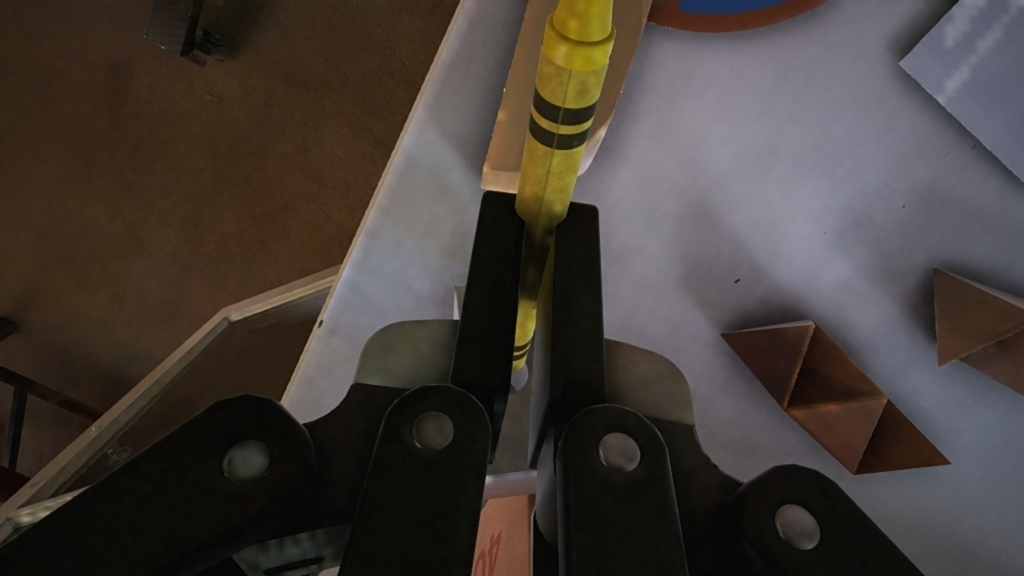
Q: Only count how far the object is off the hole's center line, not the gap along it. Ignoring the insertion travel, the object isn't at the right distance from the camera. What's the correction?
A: Bring it closer to the camera.
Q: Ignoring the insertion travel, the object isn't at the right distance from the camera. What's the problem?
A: It's too far from the camera.
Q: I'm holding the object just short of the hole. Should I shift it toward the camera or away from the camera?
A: I should shift it toward the camera.
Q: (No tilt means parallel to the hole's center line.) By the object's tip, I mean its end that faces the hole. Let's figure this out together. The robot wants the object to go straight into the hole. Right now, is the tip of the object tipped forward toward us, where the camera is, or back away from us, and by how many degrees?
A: Forward toward us, 4 degrees.
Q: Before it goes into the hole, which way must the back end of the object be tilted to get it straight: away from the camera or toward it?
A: The back end must be tilted 4° toward the camera.
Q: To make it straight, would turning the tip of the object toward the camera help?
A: No
